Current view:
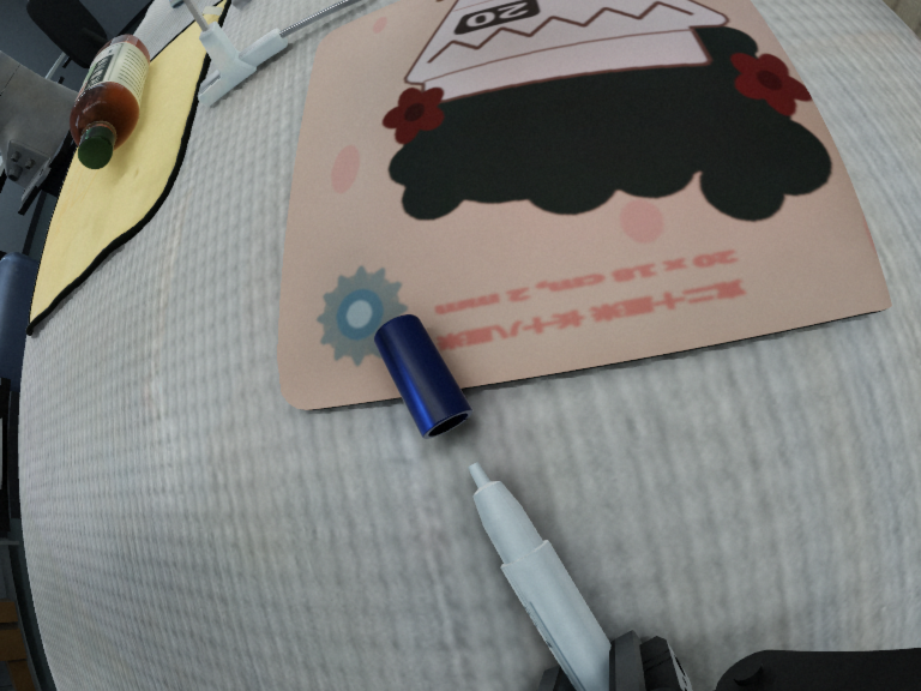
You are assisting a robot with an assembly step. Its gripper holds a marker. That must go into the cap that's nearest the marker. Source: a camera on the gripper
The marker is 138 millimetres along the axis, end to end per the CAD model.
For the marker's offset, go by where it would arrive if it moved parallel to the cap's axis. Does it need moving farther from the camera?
No.
